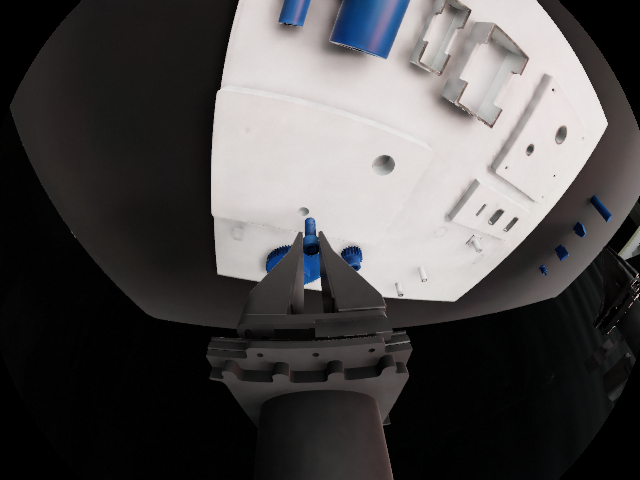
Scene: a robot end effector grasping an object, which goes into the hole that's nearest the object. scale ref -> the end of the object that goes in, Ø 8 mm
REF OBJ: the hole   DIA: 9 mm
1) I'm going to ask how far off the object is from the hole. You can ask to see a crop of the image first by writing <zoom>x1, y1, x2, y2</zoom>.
<zoom>260, 190, 360, 290</zoom>
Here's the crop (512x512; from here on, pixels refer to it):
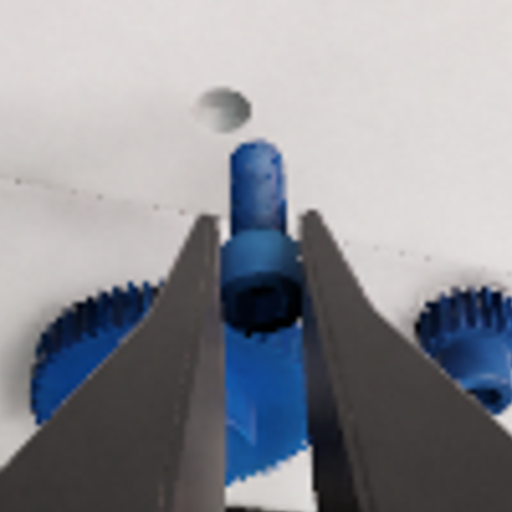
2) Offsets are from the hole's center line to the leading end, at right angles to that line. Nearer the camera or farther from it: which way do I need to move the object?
Farther from it.
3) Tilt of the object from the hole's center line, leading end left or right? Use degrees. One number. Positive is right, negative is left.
-2
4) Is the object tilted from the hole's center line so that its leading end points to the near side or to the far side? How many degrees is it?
Far side, 1°
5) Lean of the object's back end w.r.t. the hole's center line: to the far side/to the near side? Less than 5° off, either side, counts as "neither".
neither
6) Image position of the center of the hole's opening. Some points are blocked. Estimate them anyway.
(221, 111)
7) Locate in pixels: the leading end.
(256, 160)
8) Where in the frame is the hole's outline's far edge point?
(221, 133)
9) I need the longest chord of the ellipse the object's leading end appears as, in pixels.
55 px
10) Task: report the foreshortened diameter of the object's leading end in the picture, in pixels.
41 px
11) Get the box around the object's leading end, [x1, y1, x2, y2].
[228, 139, 283, 180]
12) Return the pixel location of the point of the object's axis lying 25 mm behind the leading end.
(261, 287)
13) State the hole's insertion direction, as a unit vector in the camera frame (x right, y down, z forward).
[-0.03, -0.73, 0.68]
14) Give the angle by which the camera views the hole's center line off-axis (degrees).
40°
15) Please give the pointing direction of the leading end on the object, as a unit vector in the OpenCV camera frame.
[-0.05, -0.72, 0.69]
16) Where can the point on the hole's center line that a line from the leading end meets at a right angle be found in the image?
(219, 169)
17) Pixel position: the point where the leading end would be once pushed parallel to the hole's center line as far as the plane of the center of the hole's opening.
(256, 102)
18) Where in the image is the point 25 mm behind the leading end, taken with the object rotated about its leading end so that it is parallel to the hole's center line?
(255, 289)
